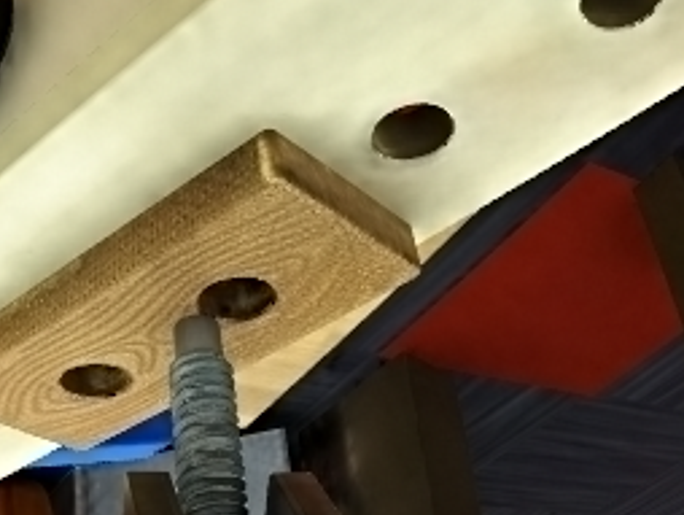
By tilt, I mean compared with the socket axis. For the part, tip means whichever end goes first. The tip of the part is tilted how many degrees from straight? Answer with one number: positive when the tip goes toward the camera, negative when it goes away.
-3°
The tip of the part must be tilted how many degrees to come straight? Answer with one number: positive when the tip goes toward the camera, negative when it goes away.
+3°
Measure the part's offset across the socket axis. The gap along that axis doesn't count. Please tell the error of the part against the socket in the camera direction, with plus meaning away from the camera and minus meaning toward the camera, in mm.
+6.4 mm
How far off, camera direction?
6.4 mm too far from the camera.
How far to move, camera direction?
6.4 mm toward the camera.
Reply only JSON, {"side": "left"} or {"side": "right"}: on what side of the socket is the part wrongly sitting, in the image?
{"side": "left"}
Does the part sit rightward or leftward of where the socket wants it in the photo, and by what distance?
Leftward, 7.4 mm
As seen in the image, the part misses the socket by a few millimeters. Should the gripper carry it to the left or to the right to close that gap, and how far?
To the right, 7.4 mm
